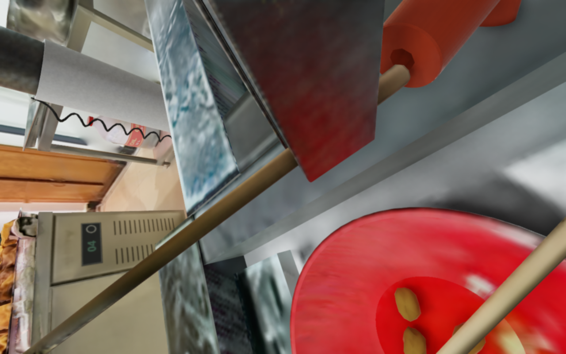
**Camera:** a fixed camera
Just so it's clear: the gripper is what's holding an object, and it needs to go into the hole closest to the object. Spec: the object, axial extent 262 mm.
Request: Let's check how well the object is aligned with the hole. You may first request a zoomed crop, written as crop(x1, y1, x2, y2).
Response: crop(370, 10, 470, 110)
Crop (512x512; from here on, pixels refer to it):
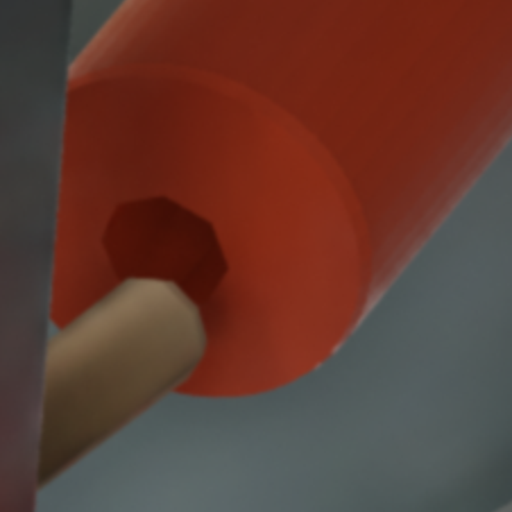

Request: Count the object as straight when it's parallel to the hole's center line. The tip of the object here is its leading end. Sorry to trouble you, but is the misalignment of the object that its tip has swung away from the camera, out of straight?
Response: No

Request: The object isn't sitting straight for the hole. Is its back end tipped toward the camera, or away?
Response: Away

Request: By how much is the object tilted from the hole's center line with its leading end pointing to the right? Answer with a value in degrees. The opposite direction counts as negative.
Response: 13.8

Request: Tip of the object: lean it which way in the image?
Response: Left
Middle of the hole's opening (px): x=162, y=253
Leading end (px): x=175, y=315
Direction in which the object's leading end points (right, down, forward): [0.79, -0.60, -0.11]
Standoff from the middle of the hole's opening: 2.4 mm
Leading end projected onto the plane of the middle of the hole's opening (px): x=202, y=283
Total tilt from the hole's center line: 15.5 deg
